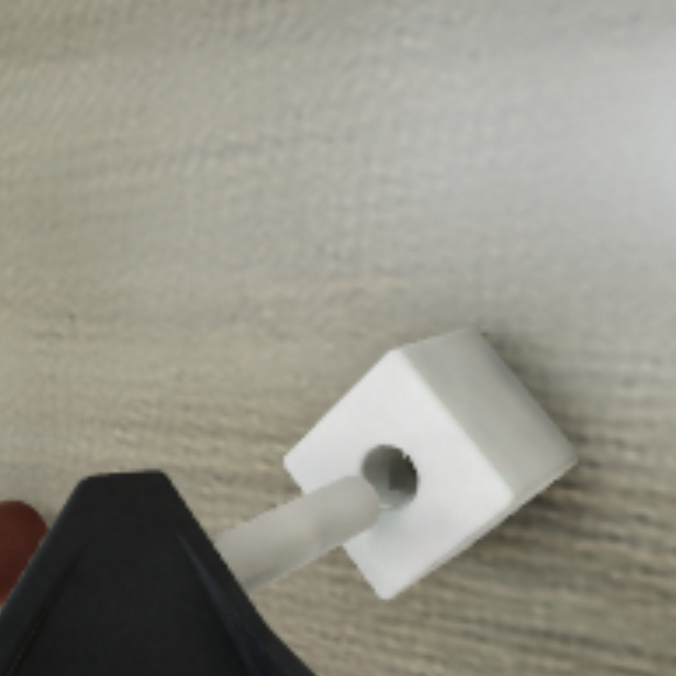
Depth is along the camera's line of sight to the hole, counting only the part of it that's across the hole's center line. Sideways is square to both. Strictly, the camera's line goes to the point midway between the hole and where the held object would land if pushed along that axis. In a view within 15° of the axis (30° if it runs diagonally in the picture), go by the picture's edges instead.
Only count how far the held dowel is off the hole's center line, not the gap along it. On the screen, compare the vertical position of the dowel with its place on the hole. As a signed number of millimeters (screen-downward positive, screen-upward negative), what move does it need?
-1 mm
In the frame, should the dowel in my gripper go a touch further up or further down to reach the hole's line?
up
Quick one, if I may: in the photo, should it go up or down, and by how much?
Up, 1 mm
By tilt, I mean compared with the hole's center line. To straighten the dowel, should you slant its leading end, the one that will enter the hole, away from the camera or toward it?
away
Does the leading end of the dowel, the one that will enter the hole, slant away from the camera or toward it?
toward
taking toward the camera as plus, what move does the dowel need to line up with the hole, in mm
+5 mm
